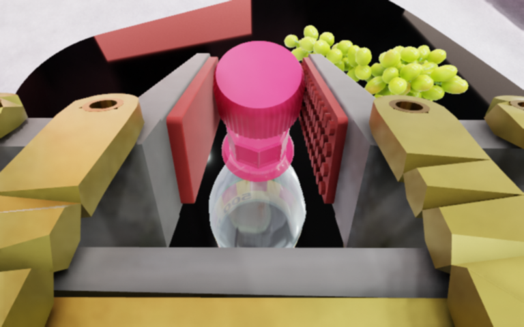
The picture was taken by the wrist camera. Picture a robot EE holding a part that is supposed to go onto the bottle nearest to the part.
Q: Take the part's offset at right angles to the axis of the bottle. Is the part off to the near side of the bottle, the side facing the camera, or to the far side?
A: far

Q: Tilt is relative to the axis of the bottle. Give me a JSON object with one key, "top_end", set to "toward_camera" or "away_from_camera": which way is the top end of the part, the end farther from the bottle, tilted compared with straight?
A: {"top_end": "toward_camera"}

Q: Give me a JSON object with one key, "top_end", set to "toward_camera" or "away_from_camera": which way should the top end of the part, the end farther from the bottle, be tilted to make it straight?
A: {"top_end": "away_from_camera"}

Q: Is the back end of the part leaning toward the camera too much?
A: Yes
